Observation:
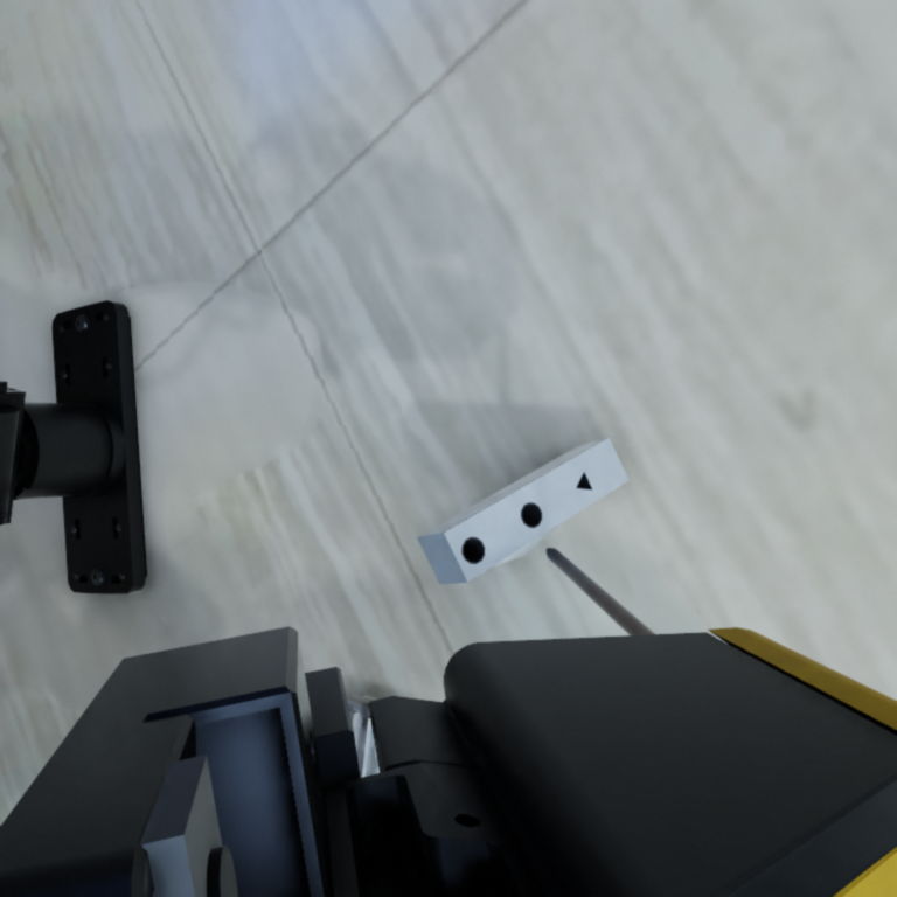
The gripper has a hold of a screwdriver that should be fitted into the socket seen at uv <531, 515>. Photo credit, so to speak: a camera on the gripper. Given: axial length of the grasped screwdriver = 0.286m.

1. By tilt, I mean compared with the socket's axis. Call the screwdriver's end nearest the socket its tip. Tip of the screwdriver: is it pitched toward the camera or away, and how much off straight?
Away, 24°
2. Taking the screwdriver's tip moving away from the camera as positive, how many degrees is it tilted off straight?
24°
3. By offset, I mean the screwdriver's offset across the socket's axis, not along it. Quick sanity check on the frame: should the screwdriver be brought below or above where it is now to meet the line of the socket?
Above
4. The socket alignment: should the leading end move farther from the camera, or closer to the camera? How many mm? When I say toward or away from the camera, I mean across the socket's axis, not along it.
5 mm closer
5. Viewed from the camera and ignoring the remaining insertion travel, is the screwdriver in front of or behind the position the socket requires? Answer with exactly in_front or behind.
behind
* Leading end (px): (547,549)
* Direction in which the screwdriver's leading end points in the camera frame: [-0.10, -0.07, 0.99]
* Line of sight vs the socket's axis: 34°
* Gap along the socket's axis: 0 mm
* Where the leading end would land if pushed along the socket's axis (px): (547,549)
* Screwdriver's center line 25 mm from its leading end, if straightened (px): (585,544)
